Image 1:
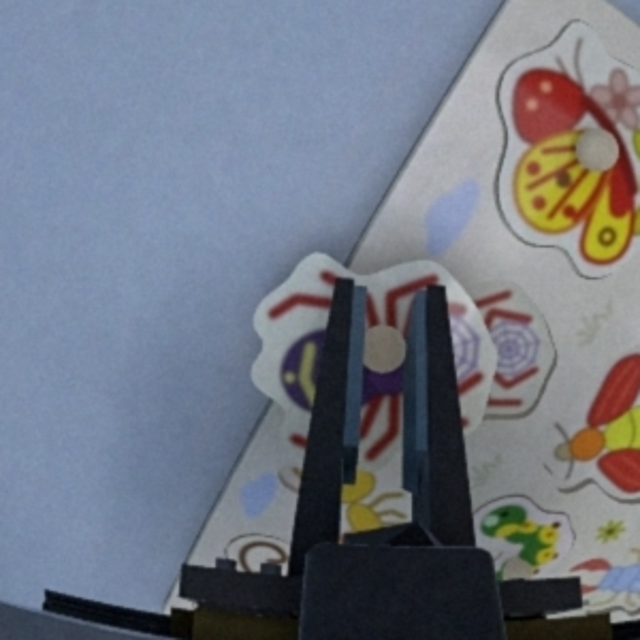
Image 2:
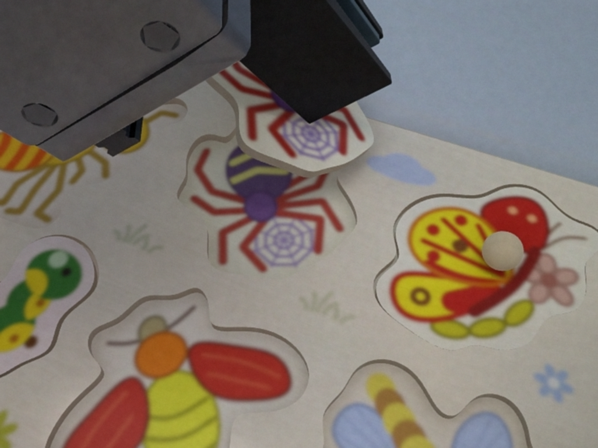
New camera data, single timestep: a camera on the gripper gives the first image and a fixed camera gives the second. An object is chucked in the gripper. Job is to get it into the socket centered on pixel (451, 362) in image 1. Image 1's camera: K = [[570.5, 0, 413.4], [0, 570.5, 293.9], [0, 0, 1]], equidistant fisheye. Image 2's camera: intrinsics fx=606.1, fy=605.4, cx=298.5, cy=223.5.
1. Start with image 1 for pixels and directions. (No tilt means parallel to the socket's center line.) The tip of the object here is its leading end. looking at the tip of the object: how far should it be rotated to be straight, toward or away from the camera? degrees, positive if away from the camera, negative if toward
-22°

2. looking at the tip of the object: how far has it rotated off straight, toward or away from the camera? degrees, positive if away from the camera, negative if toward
+22°

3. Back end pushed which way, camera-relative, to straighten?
Away from the camera.

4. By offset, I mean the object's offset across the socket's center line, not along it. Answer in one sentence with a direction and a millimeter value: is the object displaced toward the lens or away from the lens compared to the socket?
It is displaced 14.3 mm toward the lens.

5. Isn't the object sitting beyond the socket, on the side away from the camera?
No

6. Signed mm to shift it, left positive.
-22.9 mm

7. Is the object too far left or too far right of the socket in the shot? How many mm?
Left, 22.9 mm

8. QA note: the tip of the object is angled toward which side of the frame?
Left

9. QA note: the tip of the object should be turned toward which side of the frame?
Right

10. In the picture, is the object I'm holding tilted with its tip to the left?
Yes
